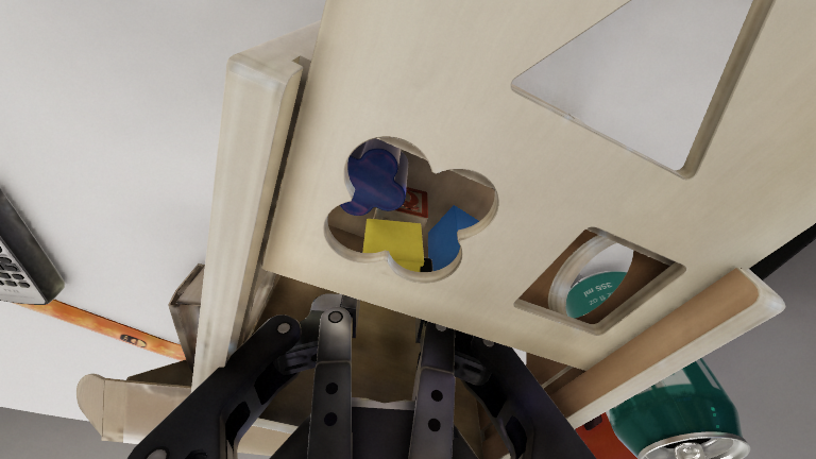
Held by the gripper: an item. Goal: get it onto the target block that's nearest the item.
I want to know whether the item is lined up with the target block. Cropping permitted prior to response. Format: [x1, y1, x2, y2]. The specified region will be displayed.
[340, 170, 450, 280]
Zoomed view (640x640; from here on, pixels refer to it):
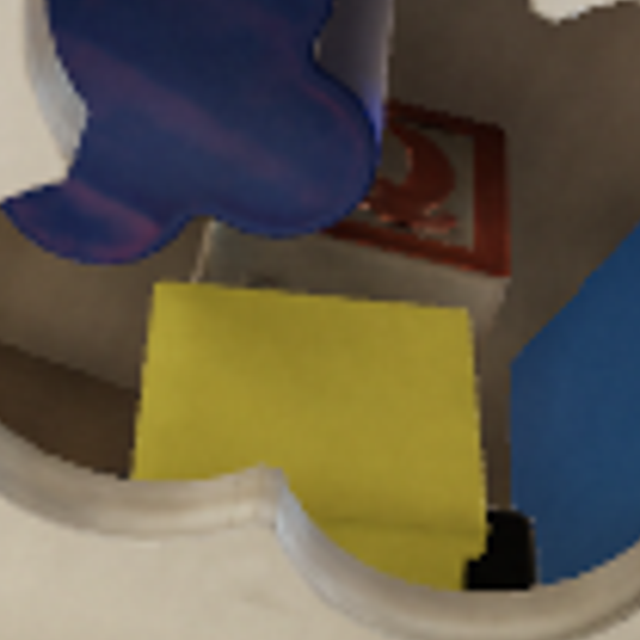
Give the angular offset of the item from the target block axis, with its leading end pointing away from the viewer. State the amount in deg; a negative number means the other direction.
-3
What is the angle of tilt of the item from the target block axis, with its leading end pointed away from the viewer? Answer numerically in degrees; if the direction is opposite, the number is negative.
-3
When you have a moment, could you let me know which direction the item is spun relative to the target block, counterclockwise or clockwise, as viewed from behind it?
Counterclockwise
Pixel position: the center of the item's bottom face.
[296, 410]
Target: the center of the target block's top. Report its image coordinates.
[329, 361]
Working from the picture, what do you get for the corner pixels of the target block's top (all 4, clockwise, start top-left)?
[217, 206], [513, 277], [429, 501], [158, 440]
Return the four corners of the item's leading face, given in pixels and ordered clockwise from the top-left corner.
[154, 276], [470, 307], [422, 529], [136, 505]
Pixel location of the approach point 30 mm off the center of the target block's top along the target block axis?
[309, 563]
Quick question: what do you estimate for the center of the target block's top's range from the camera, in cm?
19.8 cm
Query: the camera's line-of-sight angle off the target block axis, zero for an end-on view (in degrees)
37°
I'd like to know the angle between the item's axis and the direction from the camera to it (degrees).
42°
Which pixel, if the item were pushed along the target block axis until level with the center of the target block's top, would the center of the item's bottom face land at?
[302, 359]
